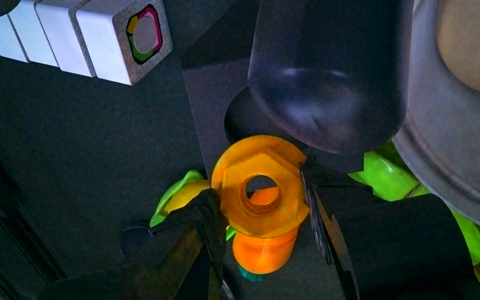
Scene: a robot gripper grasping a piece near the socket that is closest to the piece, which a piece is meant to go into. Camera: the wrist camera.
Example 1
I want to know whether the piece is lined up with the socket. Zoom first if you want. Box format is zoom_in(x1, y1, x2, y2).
zoom_in(90, 50, 340, 300)
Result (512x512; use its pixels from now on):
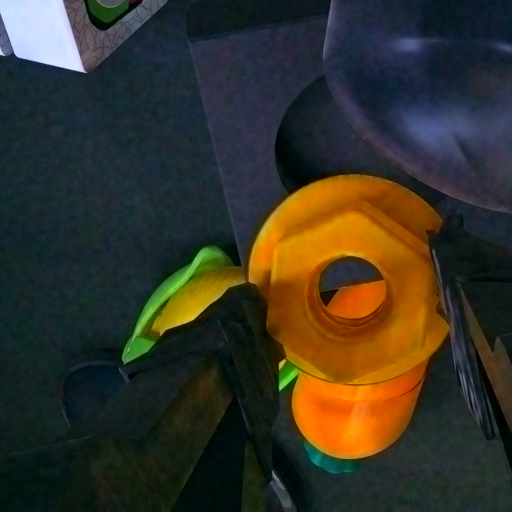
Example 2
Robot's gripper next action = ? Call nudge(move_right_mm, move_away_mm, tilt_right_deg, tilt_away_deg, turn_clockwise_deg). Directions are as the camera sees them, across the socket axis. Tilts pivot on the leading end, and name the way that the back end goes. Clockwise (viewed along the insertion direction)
nudge(9.3, -5.1, 5, 31, 0)
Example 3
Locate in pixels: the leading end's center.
(353, 280)
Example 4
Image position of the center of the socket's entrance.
(376, 147)
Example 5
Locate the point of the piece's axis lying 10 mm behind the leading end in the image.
(349, 294)
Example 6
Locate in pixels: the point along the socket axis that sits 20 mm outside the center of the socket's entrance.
(396, 215)
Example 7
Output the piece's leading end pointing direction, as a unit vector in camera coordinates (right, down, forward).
[0.11, -0.14, 0.98]
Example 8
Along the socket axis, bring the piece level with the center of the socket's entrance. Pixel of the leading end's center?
(332, 182)
